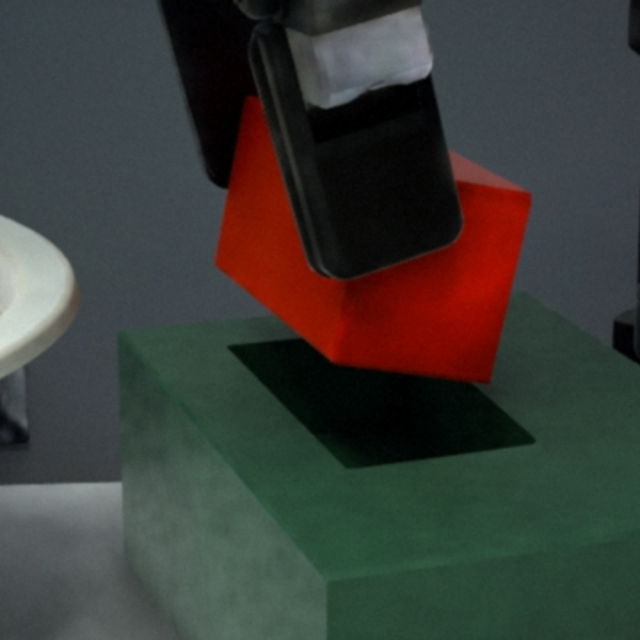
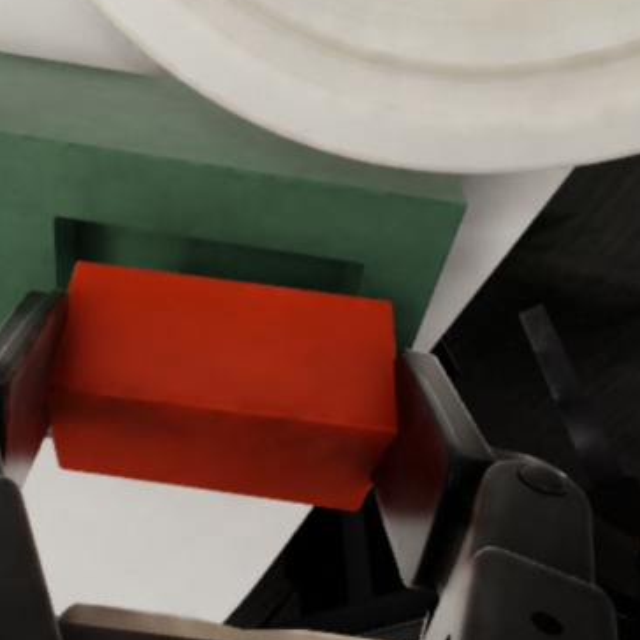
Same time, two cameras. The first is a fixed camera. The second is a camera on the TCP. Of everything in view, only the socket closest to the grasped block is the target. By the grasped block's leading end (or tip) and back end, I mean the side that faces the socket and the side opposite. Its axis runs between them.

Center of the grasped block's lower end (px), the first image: (351, 325)
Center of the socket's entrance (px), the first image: (380, 391)
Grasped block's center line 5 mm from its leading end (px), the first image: (358, 295)
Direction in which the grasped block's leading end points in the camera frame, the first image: [-0.22, 0.95, 0.22]
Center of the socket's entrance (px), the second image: (200, 309)
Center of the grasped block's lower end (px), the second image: (226, 328)
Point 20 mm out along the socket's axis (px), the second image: (190, 369)
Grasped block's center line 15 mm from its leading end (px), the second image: (219, 390)
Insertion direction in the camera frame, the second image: [0.08, -0.65, 0.75]
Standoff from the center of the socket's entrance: 0.9 cm
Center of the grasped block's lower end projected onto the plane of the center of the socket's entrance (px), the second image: (229, 302)
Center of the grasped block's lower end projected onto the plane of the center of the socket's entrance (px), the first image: (351, 382)

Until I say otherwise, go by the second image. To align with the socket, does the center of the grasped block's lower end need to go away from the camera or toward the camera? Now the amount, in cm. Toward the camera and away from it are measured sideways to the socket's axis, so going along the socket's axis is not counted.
Away, 0.3 cm

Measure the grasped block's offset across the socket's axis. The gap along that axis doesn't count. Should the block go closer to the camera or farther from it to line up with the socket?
Farther

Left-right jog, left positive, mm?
6 mm

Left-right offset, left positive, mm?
-6 mm

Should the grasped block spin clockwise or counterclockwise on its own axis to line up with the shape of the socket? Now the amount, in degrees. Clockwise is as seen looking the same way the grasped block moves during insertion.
Clockwise, 1°

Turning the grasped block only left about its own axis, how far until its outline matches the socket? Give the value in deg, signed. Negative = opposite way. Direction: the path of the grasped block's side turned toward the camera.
-1

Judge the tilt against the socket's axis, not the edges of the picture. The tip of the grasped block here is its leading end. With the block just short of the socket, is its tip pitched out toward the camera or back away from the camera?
Out toward the camera

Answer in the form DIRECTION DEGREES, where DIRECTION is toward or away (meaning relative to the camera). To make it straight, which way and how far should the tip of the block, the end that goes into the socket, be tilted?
away 13
